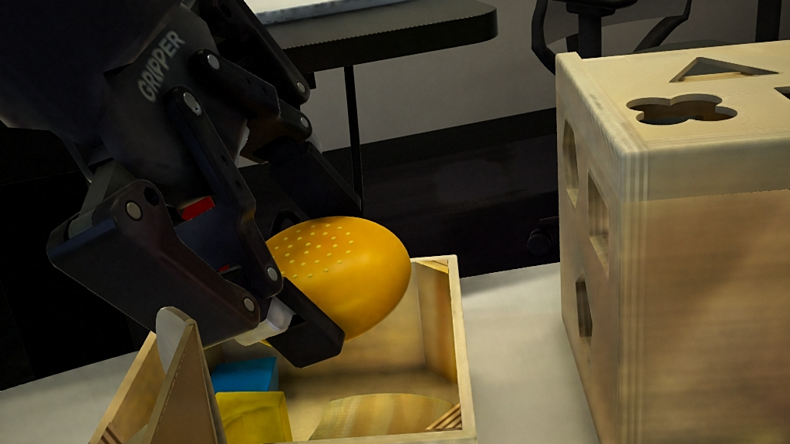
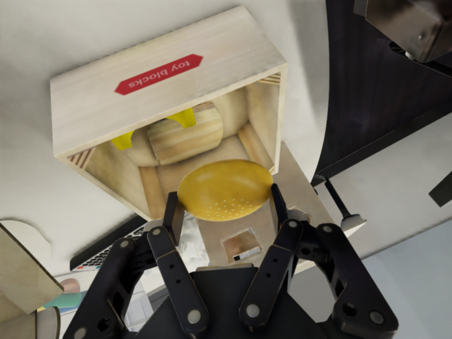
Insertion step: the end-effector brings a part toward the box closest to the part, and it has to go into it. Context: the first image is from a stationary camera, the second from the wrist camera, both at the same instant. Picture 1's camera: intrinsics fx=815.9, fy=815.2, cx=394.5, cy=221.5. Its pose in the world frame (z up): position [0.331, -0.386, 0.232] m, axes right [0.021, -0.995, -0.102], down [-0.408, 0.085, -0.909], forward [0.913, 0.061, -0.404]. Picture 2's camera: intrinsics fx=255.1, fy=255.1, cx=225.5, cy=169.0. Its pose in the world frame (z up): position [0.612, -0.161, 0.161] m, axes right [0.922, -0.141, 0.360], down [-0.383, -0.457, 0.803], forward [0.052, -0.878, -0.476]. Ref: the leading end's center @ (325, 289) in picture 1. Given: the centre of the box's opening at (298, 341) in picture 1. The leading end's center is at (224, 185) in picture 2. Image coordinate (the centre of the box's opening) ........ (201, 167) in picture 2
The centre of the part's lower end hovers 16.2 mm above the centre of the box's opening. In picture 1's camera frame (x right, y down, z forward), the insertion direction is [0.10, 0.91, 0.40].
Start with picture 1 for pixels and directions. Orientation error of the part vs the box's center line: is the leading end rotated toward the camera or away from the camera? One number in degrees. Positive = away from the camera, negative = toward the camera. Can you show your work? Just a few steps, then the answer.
If it were straight, the part would be seen about 62° from end-on
It's seen about 52° from end-on
Its rear end leans 62 - 52 = 10° toward the camera, so its leading end points away from the camera
=> 10
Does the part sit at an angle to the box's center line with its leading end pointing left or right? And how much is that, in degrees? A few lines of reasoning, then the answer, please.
Leading end at (325, 289)
20 mm back along its center line: (312, 250)
If it were straight, that would be at (318, 244)
The difference has a component of 7.0 px left
At about 2.6 px/mm, that's 7.0 / 2.6 = 2.7 mm
Its rear end leans asin(2.7 / 20) = 8° that way, so its leading end points right
=> right, 8 degrees
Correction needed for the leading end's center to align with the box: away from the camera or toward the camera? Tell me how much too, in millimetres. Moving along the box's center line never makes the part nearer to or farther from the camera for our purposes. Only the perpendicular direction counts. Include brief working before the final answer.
Picture 1: leading end at (325, 289), box at (298, 341)
Picture 2: leading end at (224, 185), box at (201, 167)
Let g be the gap along the axis, d the offset away from picture 1's camera, and s the offset to the right in picture 1
s ≈ 13.5 mm
In picture 1 it looks 17.9 mm out along the axis: 0.86 g + 0.52 d - 0.01 s = 17.9
In picture 2 it looks 11.1 mm across the axis (right is positive): 0.97 d + 0.23 s = 11.1
Solving: g = 16.0 mm, d = 8.2 mm
=> toward, 8.2 mm
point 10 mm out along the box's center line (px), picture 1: (295, 319)
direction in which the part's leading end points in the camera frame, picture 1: [0.20, 0.80, 0.57]
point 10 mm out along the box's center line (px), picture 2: (205, 177)
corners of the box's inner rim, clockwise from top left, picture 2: (65, 157), (281, 71), (274, 172), (155, 222)
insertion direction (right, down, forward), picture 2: [-0.36, -0.80, 0.48]
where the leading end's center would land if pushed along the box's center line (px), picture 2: (217, 168)
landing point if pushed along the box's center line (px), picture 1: (330, 324)
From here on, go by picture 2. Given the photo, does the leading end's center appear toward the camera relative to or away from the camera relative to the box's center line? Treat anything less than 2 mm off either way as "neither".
away
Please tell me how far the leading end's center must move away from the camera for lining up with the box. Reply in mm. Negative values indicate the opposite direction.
-11.6
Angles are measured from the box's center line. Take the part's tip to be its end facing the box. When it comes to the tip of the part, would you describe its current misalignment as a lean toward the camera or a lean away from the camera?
Away
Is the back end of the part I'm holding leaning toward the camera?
Yes.
